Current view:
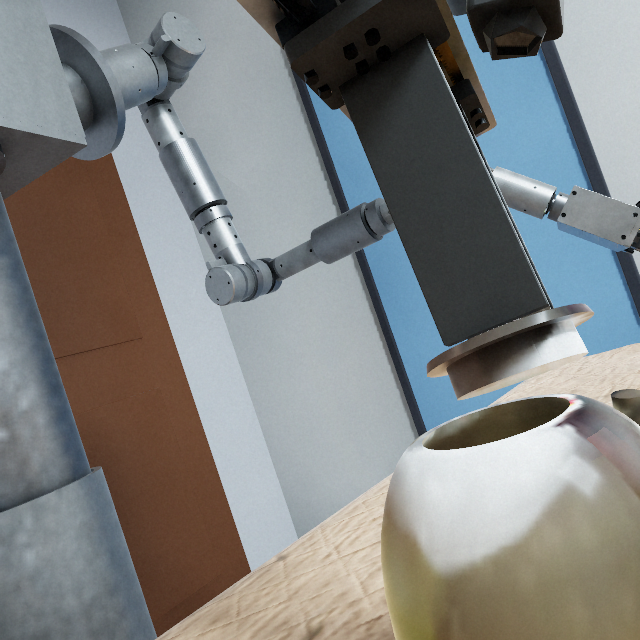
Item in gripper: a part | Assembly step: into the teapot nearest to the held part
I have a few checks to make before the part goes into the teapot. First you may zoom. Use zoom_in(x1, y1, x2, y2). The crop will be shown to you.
zoom_in(320, 270, 640, 590)
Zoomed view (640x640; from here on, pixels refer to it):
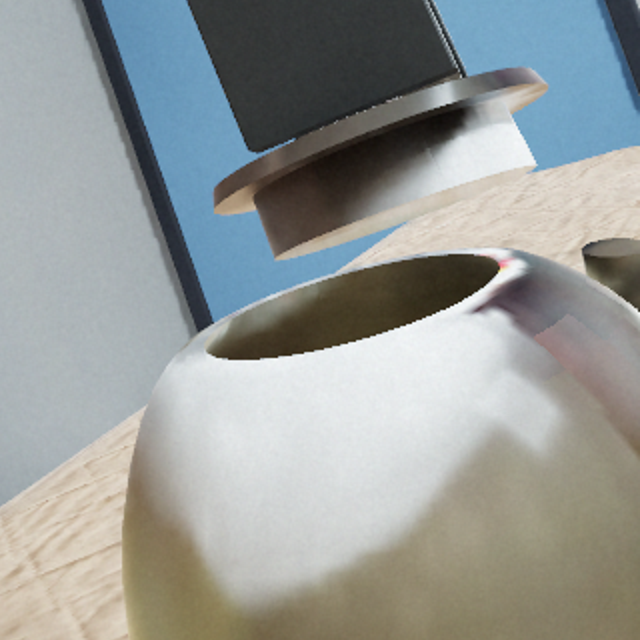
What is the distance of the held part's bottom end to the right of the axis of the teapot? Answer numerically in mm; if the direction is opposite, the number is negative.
10.6
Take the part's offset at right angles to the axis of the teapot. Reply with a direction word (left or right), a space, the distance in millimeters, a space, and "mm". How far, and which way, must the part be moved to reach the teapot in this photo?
left 10.6 mm
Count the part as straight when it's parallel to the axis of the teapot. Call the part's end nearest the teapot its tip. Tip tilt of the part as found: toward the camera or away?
As found, the tip is tilted 13.3° toward the camera.
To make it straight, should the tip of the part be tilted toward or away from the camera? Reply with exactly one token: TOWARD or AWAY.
AWAY
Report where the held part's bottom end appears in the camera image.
(401, 215)
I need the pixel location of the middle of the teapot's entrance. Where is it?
(346, 304)
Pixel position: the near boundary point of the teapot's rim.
(353, 342)
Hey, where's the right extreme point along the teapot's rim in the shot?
(498, 261)
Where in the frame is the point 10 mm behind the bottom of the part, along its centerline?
(371, 145)
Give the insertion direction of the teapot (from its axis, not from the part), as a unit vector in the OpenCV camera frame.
[0.33, 0.95, -0.04]
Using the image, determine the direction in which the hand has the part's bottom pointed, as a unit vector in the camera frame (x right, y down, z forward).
[0.31, 0.91, -0.27]
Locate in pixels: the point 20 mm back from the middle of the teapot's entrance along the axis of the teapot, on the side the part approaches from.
(296, 162)
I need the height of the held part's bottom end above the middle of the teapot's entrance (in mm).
9.0 mm
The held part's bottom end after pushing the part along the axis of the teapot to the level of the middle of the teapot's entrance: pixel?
(424, 279)
